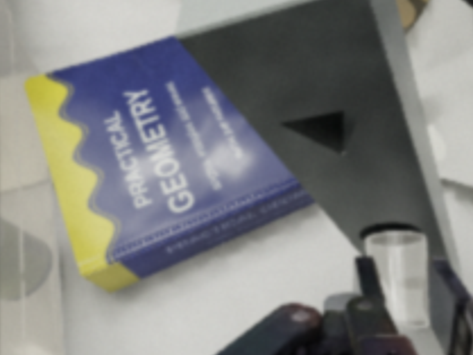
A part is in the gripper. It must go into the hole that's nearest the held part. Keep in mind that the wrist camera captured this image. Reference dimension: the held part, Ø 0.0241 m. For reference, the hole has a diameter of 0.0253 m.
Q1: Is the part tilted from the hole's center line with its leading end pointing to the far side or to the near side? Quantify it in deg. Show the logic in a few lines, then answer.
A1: If it were straight, the part would be seen about 69° from end-on
It's seen about 75° from end-on
Its back end leans 75 - 69 = 6° to the far side, so its leading end points to the near side
Final answer: Near side, 6°
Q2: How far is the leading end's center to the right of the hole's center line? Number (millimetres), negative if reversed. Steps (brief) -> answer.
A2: Leading end at (395, 238), hole at (390, 234)
Gap along the axis ≈ 2.0 mm
Pushed straight in, it lands at (395, 234)
Its miss has a component of 5.2 px right
Scale that way ≈ 2.49 px/mm
Offset = 5.2 / 2.49 = 2.1 mm
Final answer: +2.1
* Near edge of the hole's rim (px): (389, 222)
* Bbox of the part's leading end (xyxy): [365, 230, 426, 246]
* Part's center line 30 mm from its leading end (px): (399, 315)
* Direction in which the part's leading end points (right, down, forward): [0.01, -0.94, 0.33]
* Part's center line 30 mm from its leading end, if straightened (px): (399, 313)
